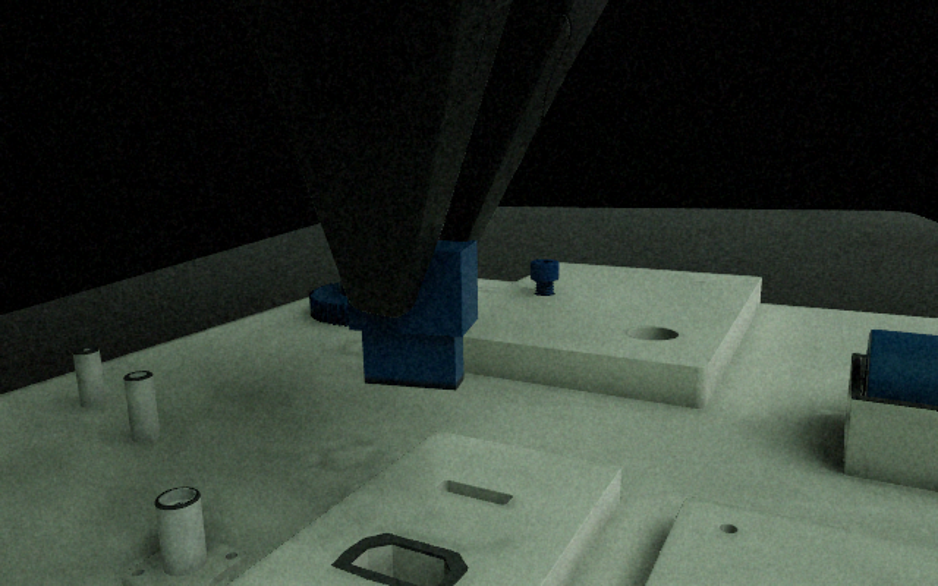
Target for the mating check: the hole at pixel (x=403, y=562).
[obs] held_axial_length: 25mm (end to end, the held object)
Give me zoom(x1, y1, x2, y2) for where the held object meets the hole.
zoom(260, 156, 690, 586)
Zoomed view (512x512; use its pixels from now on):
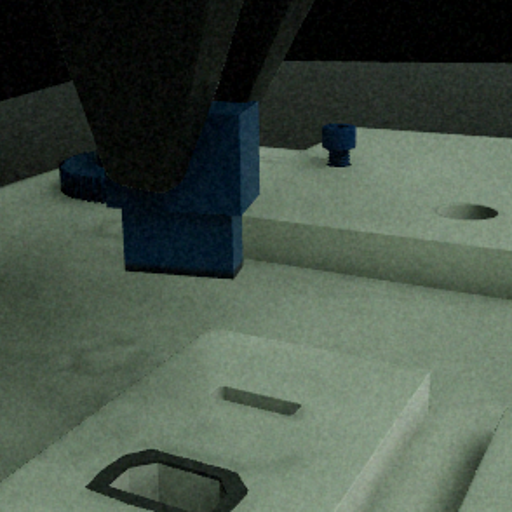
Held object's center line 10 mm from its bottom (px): (185, 204)
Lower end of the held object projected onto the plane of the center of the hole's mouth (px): (193, 447)
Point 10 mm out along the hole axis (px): (168, 424)
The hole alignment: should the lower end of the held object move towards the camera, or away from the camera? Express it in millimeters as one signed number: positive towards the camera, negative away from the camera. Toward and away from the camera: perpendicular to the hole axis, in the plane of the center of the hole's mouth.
9.8
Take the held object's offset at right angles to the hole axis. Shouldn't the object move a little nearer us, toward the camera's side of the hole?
Yes
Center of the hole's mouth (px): (171, 483)
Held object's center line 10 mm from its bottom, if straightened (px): (185, 203)
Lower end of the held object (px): (187, 265)
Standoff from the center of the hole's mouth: 31.7 mm
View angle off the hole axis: 57.0°
